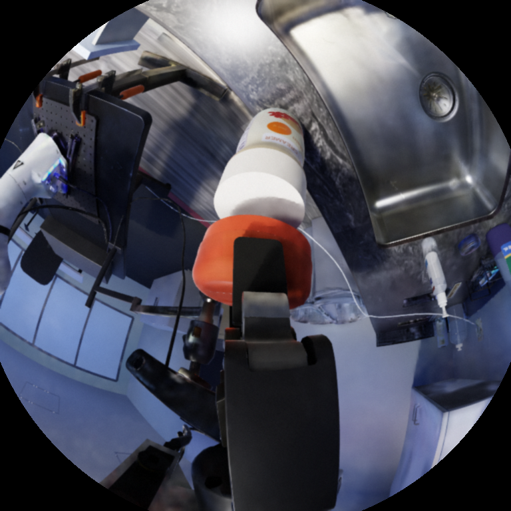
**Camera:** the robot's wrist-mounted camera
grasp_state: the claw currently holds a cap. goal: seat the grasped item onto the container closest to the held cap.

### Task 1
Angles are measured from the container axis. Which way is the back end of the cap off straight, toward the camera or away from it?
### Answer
Away from the camera, by 4°.
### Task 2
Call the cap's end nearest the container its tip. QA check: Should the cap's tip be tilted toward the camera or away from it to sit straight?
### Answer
The tip should be tilted 4° away from the camera.
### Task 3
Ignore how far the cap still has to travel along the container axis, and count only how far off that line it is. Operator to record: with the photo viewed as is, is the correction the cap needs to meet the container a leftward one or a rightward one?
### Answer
Leftward
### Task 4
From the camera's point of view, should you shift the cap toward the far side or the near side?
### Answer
The near side
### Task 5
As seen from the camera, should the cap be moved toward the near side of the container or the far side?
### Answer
near
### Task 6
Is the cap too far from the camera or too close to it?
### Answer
Too far from the camera, by 11 mm.
